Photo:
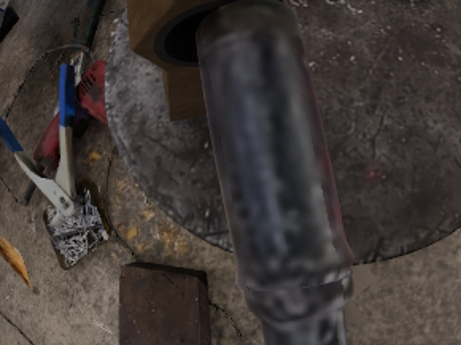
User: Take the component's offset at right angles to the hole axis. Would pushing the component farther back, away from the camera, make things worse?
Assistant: No
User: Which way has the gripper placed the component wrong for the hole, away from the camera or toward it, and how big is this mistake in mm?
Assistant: Toward the camera, 2 mm.
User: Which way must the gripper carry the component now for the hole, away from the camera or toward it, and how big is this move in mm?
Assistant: Away from the camera, 2 mm.
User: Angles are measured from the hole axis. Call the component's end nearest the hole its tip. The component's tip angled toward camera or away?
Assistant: away
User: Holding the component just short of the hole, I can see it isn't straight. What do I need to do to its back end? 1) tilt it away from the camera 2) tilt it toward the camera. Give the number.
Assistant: 1
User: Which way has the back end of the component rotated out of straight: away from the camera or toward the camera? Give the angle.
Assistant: Toward the camera, 2.4°
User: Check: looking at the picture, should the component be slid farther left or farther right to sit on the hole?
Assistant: Farther left
